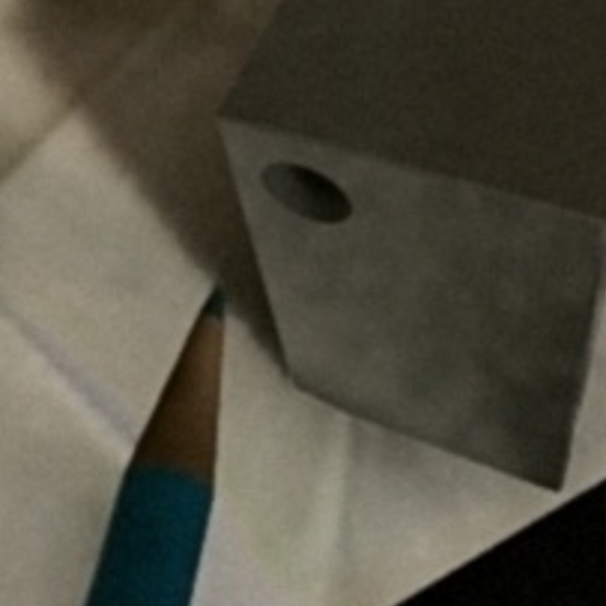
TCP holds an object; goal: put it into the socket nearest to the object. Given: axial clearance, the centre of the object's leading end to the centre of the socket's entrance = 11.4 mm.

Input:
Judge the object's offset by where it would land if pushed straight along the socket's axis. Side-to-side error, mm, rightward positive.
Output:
-4 mm

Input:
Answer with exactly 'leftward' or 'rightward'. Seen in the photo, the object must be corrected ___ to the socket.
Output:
rightward
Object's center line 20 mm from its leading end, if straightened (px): [114, 483]
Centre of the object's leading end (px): [225, 264]
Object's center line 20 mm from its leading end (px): [167, 489]
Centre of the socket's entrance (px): [306, 193]
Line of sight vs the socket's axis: 62°

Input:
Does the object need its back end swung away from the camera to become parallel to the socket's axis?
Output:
Yes

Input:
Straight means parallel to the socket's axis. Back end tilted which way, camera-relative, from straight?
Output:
Toward the camera.

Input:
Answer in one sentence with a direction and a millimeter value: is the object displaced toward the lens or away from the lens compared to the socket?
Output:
It is displaced 3 mm toward the lens.

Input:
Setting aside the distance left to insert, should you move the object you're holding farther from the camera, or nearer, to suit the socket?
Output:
Farther
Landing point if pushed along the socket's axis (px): [275, 164]
